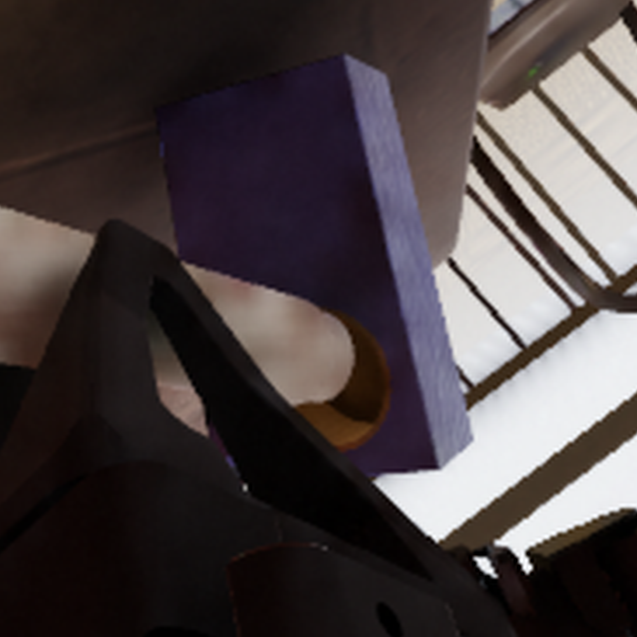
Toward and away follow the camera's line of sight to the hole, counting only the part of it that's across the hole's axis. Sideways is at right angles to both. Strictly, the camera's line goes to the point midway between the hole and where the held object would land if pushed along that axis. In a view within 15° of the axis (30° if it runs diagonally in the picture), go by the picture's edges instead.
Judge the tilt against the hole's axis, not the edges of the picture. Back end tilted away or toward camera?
away

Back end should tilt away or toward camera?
toward

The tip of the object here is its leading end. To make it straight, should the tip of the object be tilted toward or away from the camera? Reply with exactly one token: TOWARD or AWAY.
AWAY

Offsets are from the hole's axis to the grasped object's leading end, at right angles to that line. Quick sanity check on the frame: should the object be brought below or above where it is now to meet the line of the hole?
Below

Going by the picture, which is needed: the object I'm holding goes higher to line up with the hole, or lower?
lower

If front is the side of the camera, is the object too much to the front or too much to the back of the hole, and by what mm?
Too much to the front, 2.4 mm.

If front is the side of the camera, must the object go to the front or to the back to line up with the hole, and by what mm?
To the back, 2.4 mm.

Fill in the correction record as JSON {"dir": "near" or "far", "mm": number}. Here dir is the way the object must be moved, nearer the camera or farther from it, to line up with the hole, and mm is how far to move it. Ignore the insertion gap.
{"dir": "far", "mm": 2.4}

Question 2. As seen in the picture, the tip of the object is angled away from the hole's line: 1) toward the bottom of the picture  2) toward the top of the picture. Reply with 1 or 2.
1

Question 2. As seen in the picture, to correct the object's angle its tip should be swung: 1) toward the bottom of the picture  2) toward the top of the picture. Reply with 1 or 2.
2

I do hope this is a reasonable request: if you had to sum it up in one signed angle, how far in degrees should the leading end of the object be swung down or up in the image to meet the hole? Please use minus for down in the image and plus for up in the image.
+15.8°
